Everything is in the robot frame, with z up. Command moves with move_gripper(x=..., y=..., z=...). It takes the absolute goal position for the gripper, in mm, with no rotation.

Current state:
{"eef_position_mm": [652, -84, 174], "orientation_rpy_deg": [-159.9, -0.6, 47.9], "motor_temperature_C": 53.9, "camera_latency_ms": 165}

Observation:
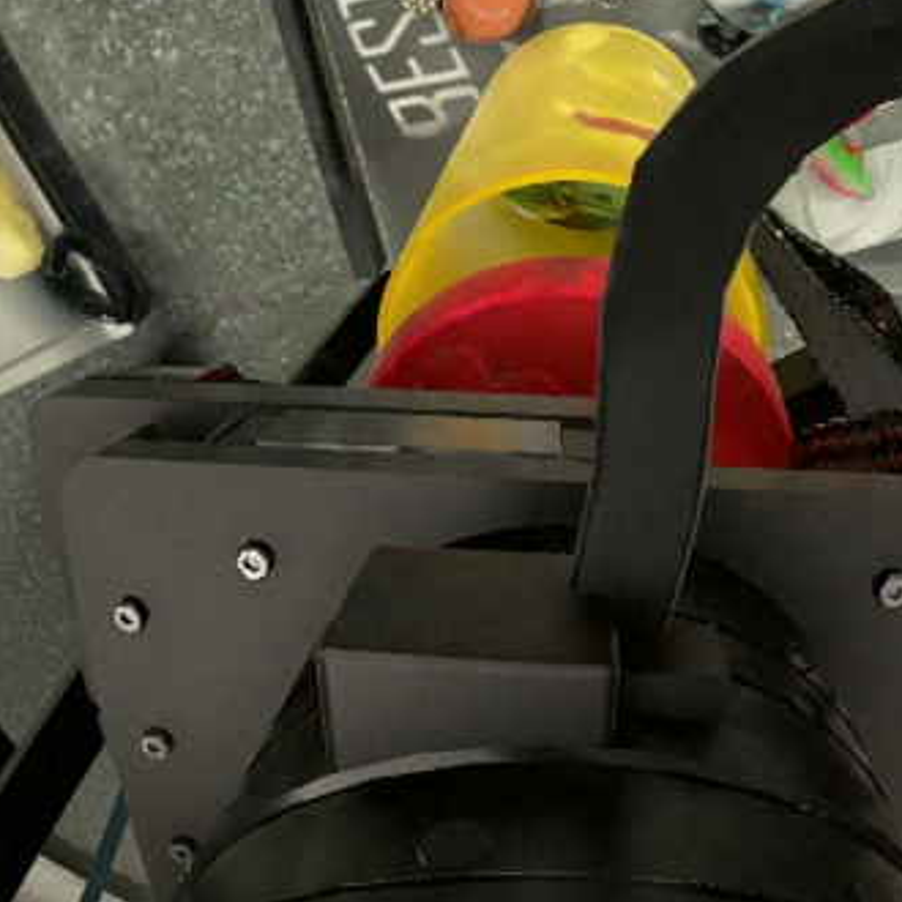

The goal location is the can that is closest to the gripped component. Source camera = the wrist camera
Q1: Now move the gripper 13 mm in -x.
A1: move_gripper(x=639, y=-84, z=174)
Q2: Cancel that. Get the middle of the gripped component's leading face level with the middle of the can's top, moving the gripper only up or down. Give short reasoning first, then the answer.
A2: Now at [652, -84, 174]
Move by [0, 0, -15]
x: 652 + 0 = 652
y: -84 + 0 = -84
z: 174 - 15 = 159
Final answer: move_gripper(x=652, y=-84, z=159)
